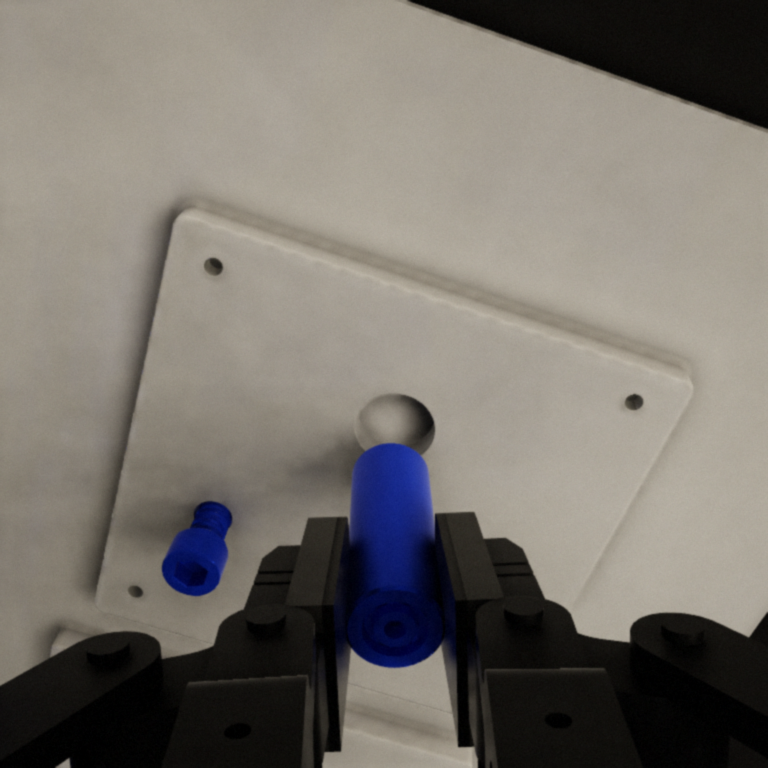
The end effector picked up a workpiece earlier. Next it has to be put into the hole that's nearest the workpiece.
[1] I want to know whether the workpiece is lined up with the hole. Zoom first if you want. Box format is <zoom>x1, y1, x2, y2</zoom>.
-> <zoom>110, 260, 570, 720</zoom>
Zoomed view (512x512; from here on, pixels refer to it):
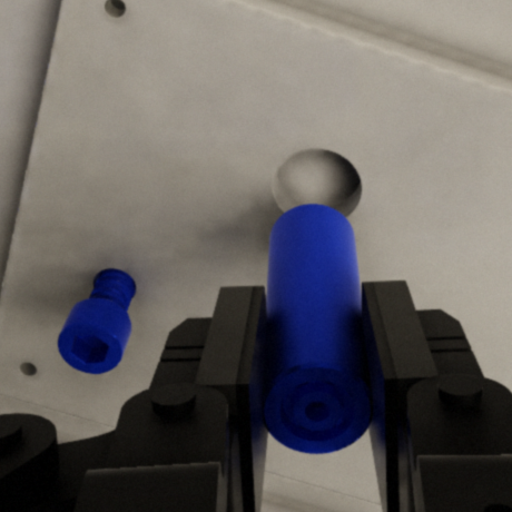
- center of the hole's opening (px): (316, 188)
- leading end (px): (312, 240)
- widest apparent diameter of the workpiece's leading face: 86 px
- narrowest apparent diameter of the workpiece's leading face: 75 px
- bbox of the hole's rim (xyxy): [272, 149, 360, 225]
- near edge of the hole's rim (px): (321, 149)
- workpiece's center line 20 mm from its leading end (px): (314, 298)
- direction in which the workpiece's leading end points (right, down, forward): [-0.01, -0.39, 0.92]
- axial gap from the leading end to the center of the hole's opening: 10 mm
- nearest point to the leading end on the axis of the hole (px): (313, 216)
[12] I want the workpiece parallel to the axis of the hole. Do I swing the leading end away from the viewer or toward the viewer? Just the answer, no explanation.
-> toward
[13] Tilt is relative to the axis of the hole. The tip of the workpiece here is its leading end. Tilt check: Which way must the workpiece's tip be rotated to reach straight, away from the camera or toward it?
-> The tip must be rotated 5° toward the camera.
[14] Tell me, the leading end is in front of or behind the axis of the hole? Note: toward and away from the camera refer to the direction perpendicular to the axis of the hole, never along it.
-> behind
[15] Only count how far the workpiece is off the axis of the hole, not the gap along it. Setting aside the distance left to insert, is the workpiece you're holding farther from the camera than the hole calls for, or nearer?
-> Farther
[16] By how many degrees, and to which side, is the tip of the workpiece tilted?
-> 4° to the left
